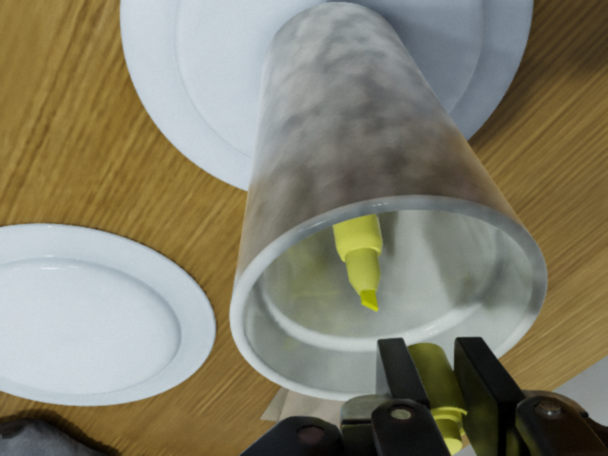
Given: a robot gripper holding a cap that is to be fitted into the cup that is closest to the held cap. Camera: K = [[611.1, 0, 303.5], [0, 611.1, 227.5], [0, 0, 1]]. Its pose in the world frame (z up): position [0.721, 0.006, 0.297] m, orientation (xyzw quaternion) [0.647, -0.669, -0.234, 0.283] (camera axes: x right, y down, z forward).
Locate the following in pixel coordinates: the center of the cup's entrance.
[388, 318]

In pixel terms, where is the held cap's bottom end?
[418, 359]

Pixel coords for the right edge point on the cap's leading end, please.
[445, 353]

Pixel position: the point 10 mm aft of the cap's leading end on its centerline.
[426, 389]

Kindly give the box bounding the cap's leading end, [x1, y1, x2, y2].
[391, 341, 445, 375]

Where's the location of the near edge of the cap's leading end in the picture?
[414, 343]

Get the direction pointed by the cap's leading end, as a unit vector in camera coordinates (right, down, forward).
[-0.09, -0.66, 0.75]

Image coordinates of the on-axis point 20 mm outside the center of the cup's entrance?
[402, 378]

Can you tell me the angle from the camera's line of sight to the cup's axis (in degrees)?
53

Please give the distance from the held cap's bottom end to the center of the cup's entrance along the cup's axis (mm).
9.7

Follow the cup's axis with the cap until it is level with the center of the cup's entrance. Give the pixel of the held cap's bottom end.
[411, 331]

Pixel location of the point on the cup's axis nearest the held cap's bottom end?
[394, 346]

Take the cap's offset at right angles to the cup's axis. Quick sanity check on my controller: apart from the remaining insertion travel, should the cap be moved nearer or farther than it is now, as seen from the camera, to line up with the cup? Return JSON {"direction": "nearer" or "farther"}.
{"direction": "nearer"}

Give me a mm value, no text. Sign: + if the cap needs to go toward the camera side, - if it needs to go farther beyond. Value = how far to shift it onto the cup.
8.3

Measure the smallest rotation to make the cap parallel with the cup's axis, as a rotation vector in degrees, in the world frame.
[-1, -2, 0]

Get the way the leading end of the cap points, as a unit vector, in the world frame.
[-0.03, 0.01, -1.00]

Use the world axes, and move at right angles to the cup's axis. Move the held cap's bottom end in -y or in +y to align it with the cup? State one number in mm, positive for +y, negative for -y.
7.4

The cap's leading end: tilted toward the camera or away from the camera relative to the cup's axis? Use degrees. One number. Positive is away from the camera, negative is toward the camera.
1

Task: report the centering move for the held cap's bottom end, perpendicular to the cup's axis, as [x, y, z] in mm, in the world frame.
[6.7, 7.4, 0.0]

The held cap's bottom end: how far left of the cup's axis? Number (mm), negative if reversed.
-5.5
